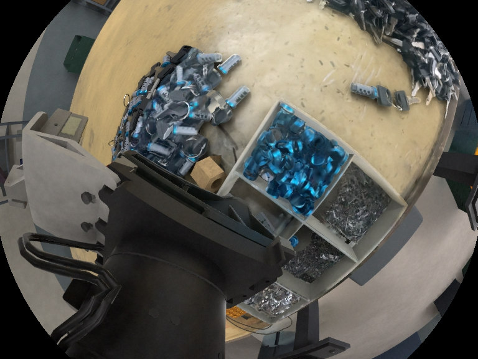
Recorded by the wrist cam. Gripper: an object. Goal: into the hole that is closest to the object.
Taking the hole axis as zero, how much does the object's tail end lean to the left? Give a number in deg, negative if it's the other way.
0
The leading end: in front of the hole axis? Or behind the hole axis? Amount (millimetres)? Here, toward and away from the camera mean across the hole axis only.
Unclear from this view: probably between 5.0 mm in front and 5.0 mm behind. I'd look again from closer, or from another side.
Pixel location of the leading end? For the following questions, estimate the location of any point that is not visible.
(226, 197)
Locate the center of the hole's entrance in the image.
(216, 183)
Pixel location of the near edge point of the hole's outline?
(214, 181)
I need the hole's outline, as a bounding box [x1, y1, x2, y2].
[210, 178, 221, 188]
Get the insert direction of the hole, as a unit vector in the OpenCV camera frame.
[-0.65, -0.65, 0.38]
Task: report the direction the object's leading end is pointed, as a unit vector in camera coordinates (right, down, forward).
[-0.66, -0.67, 0.35]
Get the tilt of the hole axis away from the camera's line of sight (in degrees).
63
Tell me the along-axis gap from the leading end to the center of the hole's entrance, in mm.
19.9
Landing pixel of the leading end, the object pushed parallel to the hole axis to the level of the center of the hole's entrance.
(214, 184)
